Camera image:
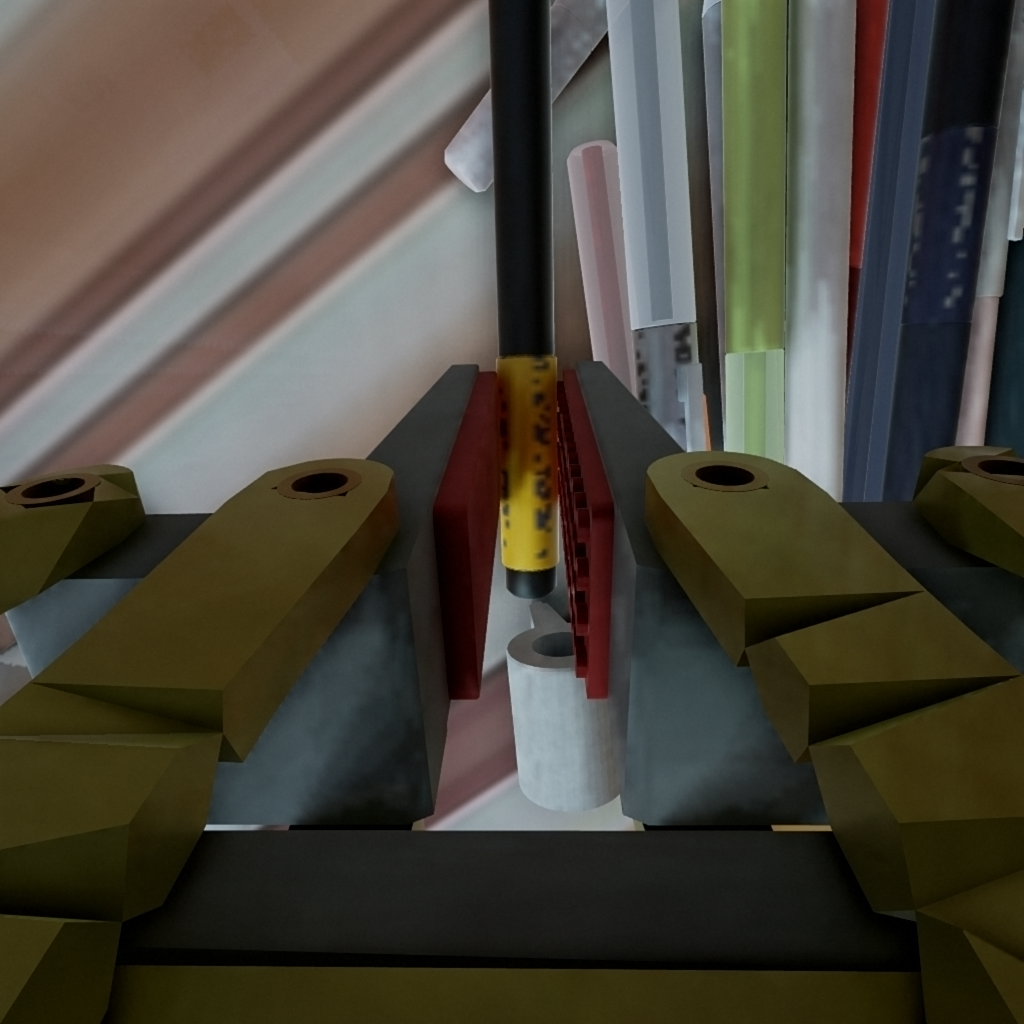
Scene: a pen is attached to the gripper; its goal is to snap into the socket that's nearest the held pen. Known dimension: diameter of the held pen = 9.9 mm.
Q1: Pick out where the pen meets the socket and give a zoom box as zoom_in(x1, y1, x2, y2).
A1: zoom_in(380, 350, 700, 670)
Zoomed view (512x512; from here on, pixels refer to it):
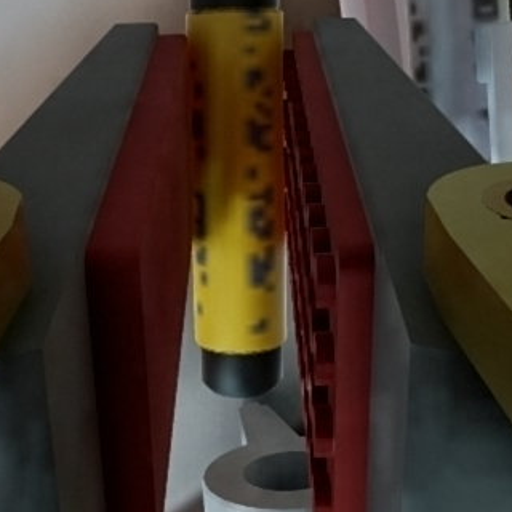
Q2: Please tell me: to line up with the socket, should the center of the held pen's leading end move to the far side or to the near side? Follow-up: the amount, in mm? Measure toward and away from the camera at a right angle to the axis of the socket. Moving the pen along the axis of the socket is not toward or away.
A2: Near side, 1 mm
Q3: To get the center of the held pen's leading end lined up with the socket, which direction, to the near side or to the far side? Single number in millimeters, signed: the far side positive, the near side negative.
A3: -1
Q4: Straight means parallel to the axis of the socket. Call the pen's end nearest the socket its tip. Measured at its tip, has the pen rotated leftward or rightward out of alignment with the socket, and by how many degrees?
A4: Leftward, 4°
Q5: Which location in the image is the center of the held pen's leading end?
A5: (241, 387)
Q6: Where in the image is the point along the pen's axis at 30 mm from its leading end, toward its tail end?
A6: (236, 114)
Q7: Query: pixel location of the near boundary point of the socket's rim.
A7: (293, 491)
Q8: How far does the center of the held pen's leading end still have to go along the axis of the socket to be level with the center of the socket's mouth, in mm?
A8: 10 mm
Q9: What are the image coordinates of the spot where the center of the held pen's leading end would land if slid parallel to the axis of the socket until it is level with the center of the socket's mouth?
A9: (249, 471)
